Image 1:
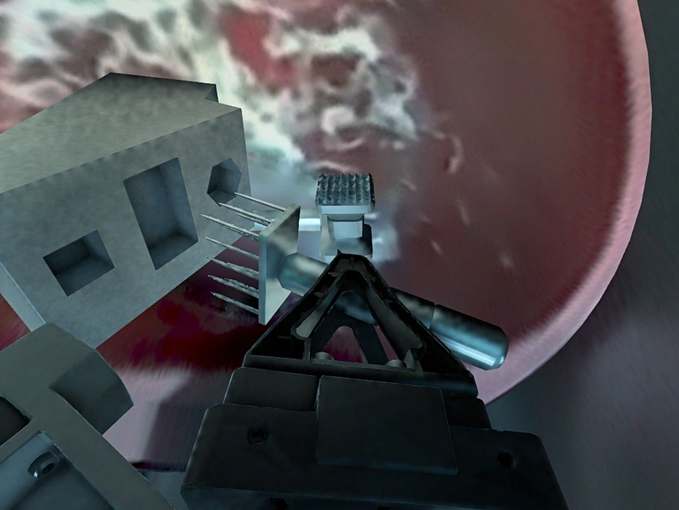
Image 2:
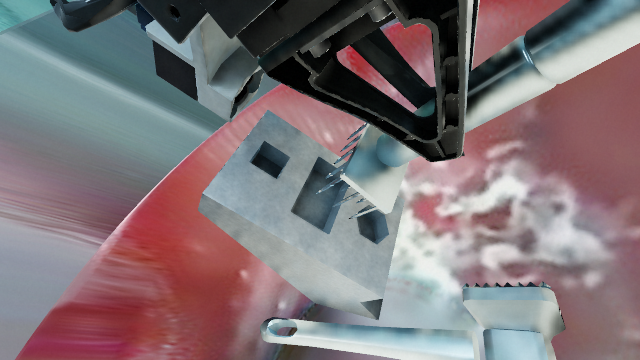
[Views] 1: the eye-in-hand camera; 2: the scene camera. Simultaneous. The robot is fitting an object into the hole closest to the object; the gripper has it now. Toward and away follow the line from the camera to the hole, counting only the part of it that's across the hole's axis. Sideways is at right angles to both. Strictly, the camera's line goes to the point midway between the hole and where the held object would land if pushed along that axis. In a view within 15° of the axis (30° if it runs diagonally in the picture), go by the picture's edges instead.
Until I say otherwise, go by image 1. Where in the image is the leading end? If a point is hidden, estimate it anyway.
(222, 243)
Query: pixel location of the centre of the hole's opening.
(166, 215)
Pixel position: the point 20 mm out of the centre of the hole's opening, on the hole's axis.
(195, 227)
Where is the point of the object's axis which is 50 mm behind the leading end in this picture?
(313, 279)
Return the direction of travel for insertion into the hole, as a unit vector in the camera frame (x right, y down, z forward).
[-0.89, -0.33, 0.31]
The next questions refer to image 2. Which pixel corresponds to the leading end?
(347, 176)
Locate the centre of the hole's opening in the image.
(323, 192)
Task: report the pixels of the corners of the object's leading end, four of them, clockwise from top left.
(346, 139), (374, 162), (349, 219), (315, 193)
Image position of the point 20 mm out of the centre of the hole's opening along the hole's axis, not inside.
(337, 180)
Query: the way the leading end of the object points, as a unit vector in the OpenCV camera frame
[-0.48, 0.33, 0.81]
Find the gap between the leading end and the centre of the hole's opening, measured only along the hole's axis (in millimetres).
35.0 mm
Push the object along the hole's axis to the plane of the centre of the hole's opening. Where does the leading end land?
(322, 198)
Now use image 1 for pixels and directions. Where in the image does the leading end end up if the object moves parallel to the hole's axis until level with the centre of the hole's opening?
(170, 222)
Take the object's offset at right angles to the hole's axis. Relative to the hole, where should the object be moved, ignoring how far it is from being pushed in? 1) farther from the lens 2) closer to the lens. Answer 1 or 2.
2
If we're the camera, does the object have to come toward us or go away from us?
toward us
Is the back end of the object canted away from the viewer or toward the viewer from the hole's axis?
away
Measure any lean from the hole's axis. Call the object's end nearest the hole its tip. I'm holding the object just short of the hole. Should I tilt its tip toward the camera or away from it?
Away from the camera.
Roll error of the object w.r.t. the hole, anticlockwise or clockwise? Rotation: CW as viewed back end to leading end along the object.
clockwise
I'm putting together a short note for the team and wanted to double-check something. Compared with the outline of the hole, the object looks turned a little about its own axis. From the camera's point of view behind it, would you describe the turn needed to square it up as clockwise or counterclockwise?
Counterclockwise
